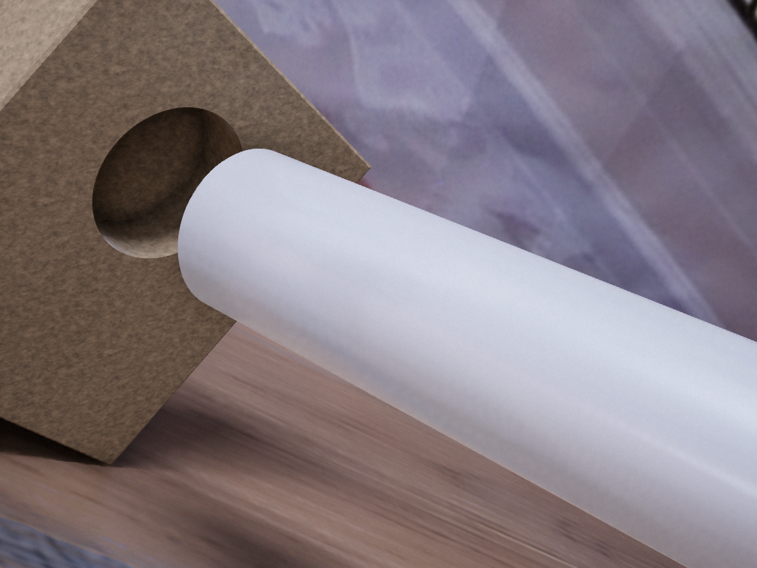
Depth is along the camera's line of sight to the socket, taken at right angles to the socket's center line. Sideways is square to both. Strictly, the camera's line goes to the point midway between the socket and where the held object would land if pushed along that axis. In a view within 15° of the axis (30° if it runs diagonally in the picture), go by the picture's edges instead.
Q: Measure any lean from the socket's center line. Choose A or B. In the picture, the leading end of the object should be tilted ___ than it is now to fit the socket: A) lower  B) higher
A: B

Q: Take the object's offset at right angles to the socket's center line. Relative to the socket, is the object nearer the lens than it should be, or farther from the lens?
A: Farther
